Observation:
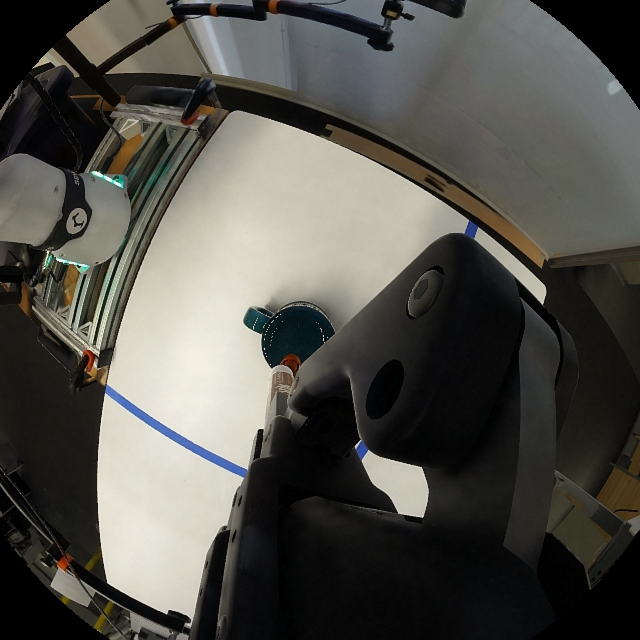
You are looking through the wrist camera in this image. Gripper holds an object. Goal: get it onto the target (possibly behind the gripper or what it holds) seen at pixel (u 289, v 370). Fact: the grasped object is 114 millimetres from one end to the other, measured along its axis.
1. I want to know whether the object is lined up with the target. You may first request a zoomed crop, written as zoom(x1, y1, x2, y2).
zoom(230, 320, 330, 420)
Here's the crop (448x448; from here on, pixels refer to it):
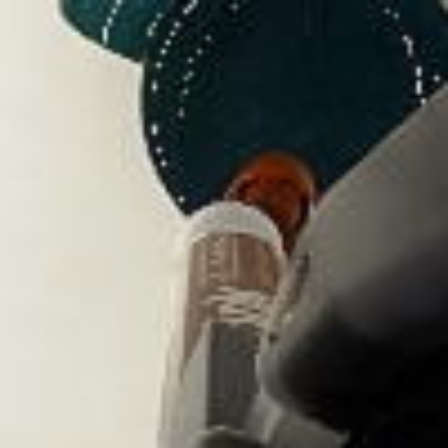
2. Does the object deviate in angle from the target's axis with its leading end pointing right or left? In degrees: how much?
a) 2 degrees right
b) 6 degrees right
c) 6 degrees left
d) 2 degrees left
c
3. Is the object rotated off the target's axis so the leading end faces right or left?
left
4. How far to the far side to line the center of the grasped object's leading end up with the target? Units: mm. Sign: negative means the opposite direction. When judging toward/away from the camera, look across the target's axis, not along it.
-3.1
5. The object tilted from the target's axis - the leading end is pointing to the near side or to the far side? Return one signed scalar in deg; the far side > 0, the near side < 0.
2
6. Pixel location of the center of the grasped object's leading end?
[229, 253]
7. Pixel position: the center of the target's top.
[266, 228]
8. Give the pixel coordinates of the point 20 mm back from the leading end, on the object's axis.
[230, 290]
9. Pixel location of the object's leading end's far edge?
[215, 301]
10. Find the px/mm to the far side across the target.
5.5
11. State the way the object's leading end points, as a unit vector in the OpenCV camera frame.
[-0.15, -0.07, 0.99]
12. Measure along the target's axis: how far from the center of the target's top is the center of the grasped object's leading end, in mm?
Hard to tell at this size: about 0 to 16 mm. A closer look would settle it.
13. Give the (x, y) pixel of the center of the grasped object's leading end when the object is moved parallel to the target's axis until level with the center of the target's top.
[234, 236]
